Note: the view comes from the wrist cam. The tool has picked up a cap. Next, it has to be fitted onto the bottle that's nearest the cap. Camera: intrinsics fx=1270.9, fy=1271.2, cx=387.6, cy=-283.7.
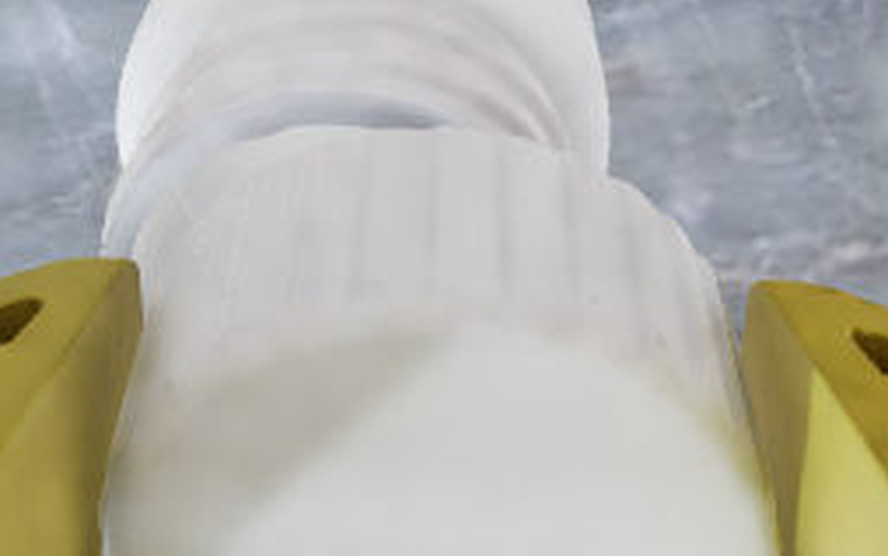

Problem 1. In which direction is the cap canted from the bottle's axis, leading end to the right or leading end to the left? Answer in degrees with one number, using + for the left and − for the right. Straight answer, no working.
0

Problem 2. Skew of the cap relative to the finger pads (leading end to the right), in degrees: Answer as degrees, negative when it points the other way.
0

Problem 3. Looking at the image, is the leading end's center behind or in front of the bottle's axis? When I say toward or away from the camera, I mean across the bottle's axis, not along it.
behind

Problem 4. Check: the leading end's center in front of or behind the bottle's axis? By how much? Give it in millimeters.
behind, 2 mm

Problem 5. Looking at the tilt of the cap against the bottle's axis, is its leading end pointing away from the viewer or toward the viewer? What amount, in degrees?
toward, 4 degrees

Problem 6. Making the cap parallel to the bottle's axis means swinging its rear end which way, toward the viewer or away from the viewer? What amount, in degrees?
toward, 4 degrees

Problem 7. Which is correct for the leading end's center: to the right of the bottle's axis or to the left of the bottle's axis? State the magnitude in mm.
right, 7 mm
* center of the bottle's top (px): [339, 313]
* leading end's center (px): [437, 367]
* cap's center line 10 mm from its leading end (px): [435, 498]
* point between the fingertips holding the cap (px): [437, 335]
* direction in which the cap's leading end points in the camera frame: [0.05, -0.35, 0.94]
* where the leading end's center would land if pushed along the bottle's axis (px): [438, 344]
